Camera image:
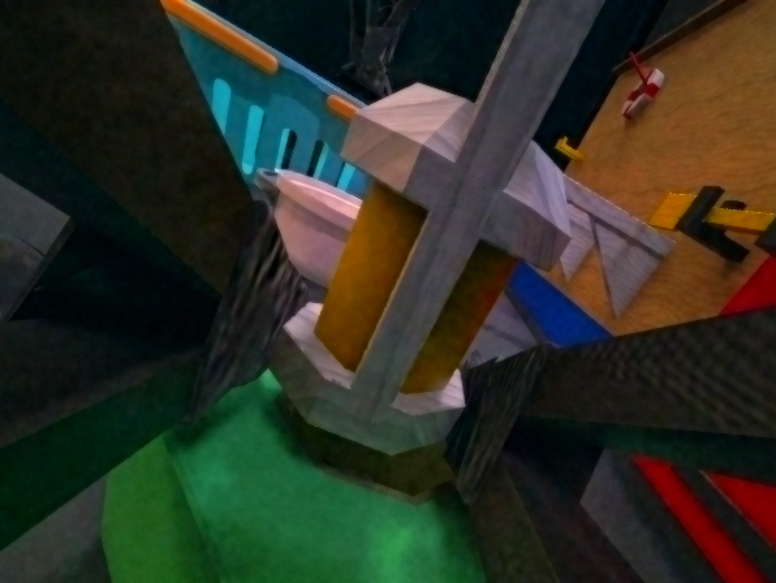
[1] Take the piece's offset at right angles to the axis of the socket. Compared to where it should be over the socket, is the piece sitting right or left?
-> left

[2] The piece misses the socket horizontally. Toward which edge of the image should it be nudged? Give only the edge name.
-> right

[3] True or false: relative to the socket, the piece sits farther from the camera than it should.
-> False
